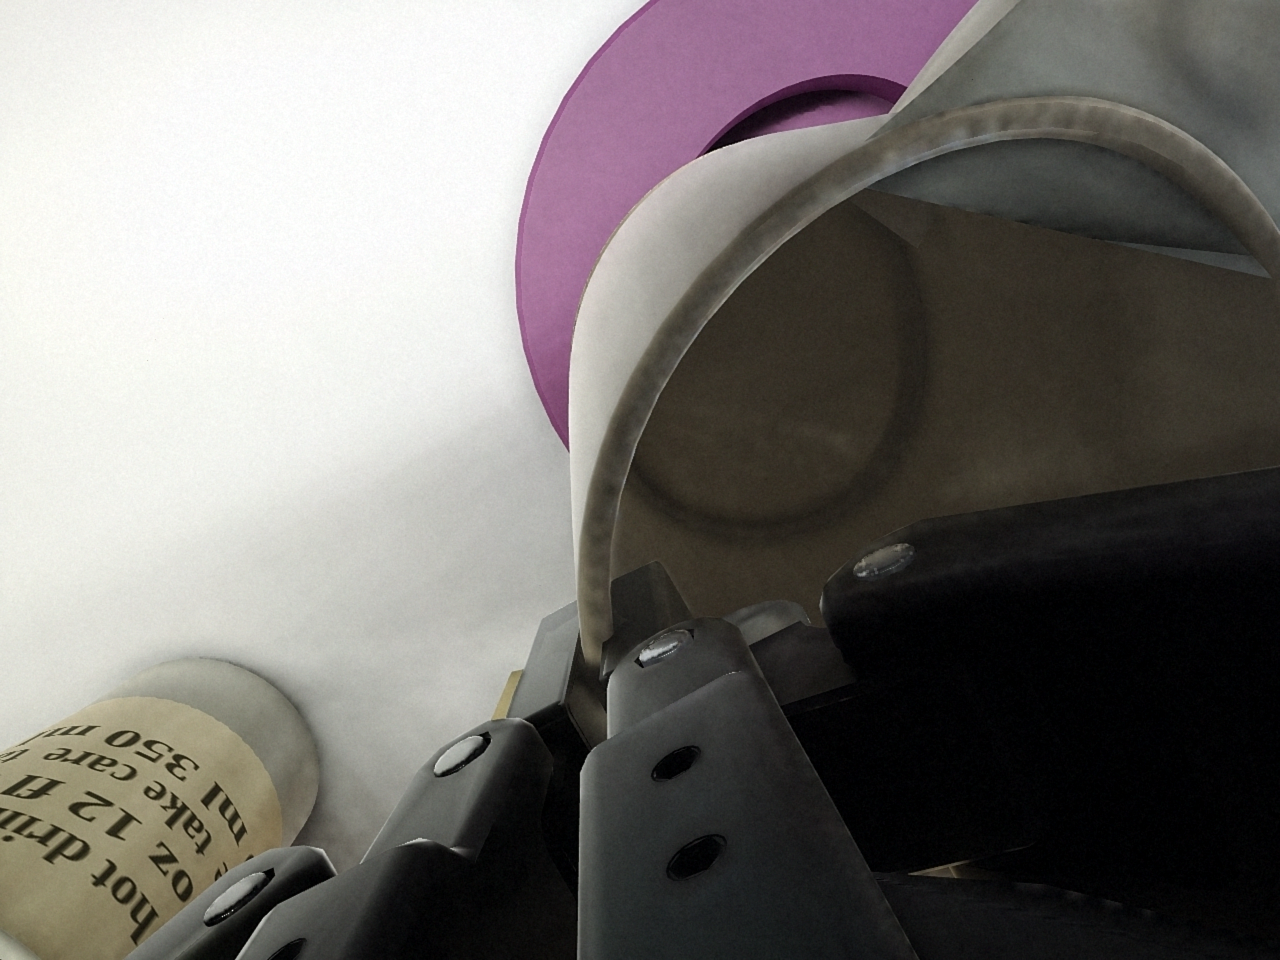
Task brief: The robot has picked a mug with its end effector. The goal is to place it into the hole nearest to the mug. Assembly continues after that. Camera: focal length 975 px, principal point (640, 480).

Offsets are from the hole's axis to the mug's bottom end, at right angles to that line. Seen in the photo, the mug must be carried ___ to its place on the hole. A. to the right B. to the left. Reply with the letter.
A

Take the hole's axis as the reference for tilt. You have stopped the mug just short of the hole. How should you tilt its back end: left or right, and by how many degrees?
Left, 8°

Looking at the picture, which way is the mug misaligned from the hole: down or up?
Down

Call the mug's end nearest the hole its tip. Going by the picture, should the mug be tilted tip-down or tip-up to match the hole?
tip-down

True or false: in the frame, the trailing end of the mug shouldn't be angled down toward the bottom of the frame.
True

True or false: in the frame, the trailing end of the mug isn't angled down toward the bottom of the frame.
False
